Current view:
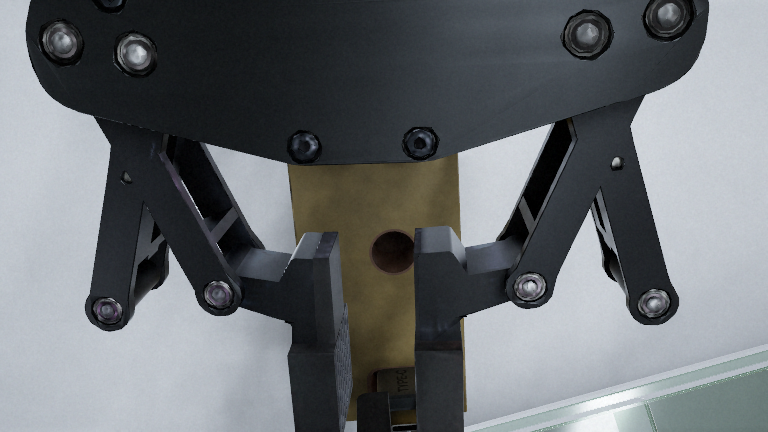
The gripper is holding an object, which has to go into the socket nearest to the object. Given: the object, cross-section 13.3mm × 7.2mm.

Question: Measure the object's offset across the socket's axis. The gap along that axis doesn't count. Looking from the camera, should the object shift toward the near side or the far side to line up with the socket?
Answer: Far side
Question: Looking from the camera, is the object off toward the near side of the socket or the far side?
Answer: Near side
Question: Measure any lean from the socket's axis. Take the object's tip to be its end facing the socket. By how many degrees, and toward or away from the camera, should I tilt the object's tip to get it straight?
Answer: 5.0 degrees, toward the camera.
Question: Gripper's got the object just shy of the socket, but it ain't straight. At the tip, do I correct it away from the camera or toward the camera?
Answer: Toward
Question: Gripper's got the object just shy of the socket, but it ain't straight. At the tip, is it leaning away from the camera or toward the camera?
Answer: Away
